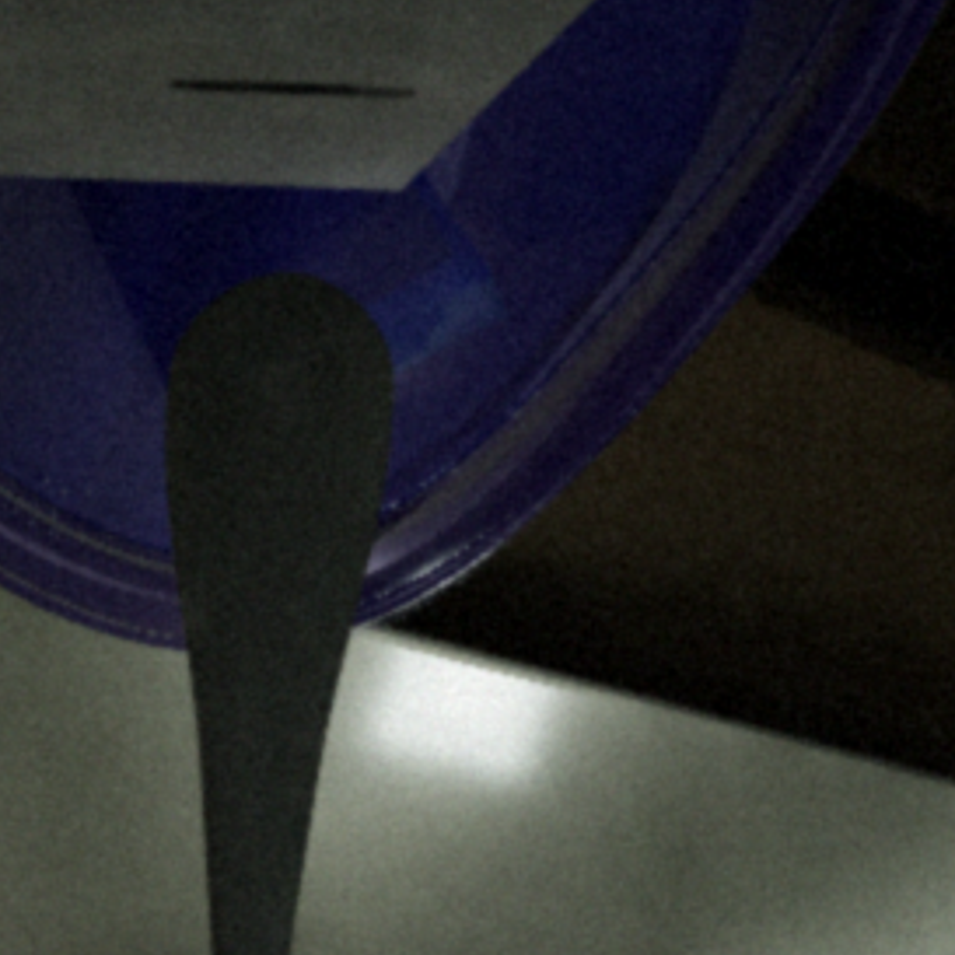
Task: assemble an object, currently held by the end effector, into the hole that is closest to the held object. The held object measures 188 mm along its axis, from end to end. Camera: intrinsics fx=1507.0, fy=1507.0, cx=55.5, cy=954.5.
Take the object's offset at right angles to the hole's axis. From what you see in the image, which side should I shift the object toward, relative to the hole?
The left
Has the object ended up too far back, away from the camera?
No
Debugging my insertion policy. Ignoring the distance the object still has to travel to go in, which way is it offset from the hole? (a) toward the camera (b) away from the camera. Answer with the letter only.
a
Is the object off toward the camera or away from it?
toward
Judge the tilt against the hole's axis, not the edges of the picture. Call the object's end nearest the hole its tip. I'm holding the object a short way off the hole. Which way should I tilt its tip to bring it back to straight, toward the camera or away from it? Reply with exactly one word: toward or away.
toward
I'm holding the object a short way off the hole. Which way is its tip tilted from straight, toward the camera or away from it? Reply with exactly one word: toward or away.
away
